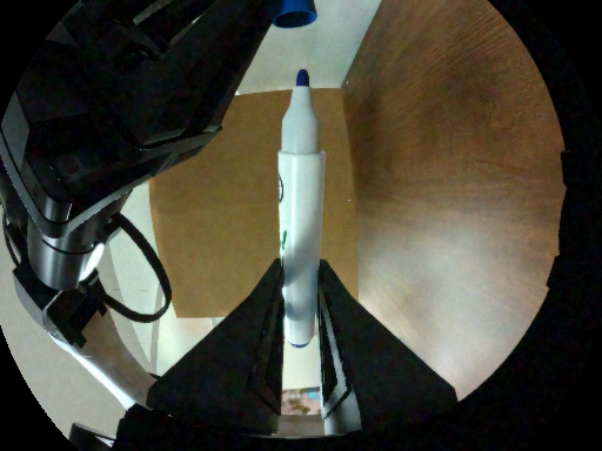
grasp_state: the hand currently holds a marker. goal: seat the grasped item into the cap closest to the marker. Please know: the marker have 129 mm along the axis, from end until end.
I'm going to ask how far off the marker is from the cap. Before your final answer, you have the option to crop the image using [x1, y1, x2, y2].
[190, 0, 390, 200]
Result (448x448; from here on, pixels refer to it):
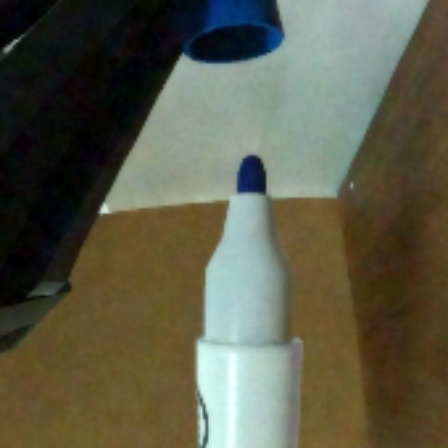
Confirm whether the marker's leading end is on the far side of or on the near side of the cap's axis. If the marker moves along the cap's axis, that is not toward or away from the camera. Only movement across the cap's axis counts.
near side
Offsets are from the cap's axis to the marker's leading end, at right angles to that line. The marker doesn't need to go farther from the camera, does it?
Yes, it does.
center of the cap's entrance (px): [233, 44]
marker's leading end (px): [252, 154]
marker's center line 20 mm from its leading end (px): [250, 287]
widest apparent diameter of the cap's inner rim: 90 px
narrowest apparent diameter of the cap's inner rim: 35 px
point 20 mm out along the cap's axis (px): [253, 155]
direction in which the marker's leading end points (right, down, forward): [0.01, -0.89, -0.45]
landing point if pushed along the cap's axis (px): [230, 34]
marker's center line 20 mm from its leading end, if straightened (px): [272, 286]
